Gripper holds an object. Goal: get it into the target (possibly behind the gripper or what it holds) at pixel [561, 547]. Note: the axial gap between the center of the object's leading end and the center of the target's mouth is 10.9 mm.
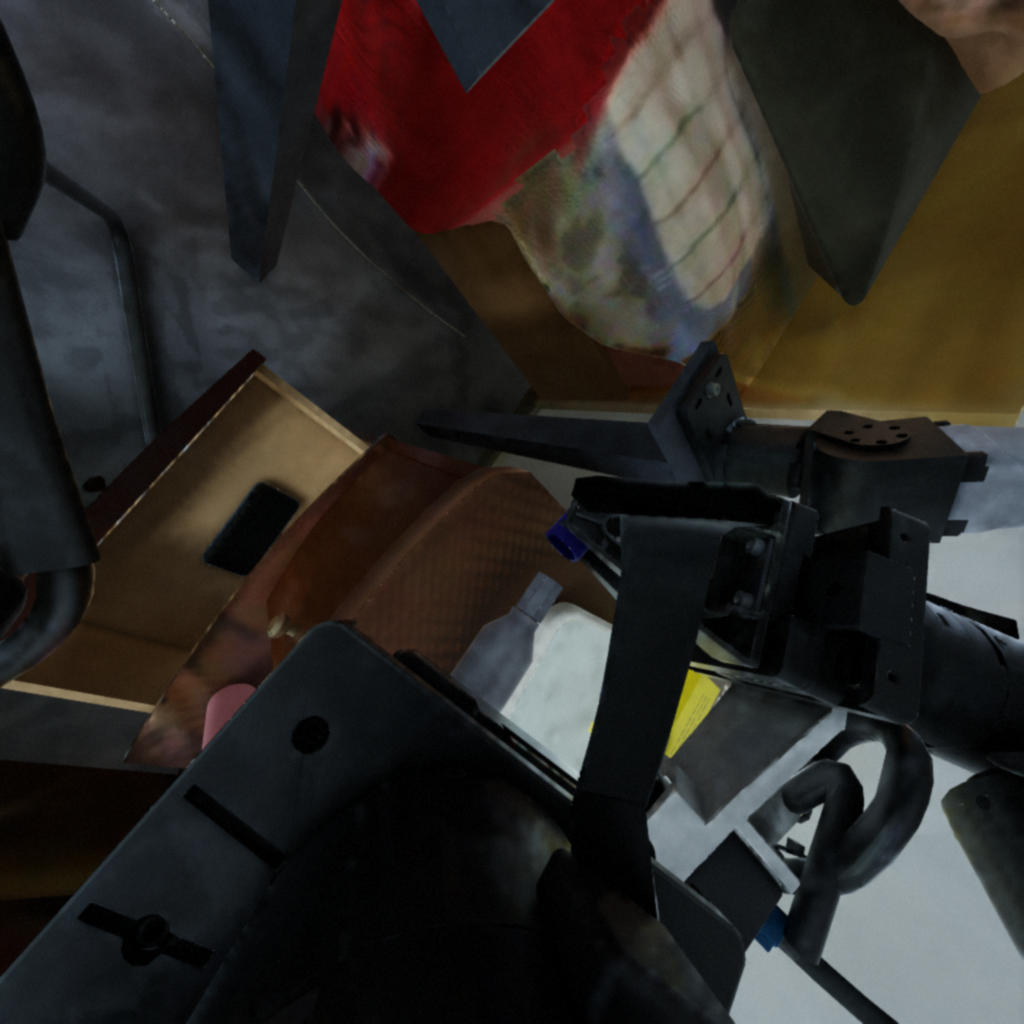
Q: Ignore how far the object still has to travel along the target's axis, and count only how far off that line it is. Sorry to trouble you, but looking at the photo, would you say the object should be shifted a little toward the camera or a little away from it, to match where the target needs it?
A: toward
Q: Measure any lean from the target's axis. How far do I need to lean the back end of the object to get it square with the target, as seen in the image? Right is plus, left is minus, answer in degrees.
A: -9°
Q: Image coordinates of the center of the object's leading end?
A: (550, 580)
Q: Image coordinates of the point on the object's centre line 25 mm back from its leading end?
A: (519, 628)
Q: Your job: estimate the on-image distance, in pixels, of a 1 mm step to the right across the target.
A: 2.4
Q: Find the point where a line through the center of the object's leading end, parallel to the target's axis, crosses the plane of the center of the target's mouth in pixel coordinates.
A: (566, 563)
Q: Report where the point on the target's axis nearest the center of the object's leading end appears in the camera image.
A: (543, 565)
